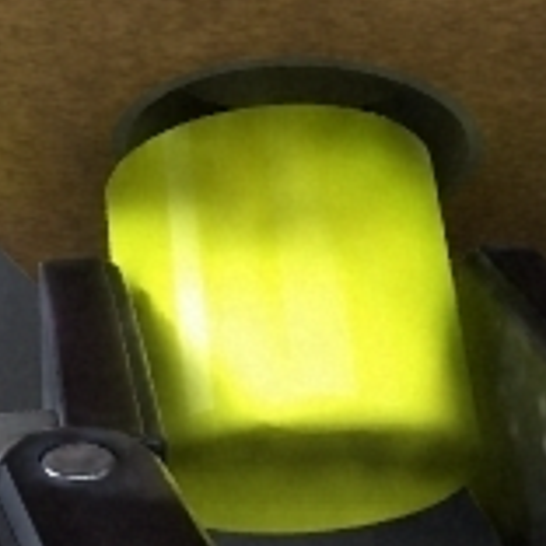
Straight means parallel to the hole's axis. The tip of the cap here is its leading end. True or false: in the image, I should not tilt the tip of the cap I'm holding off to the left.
True
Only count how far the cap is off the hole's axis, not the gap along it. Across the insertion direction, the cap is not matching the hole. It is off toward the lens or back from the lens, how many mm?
Back from the lens, 2.1 mm.
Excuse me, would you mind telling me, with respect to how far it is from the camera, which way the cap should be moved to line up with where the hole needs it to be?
Nearer the camera
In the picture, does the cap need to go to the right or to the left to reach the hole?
It needs to go to the right.
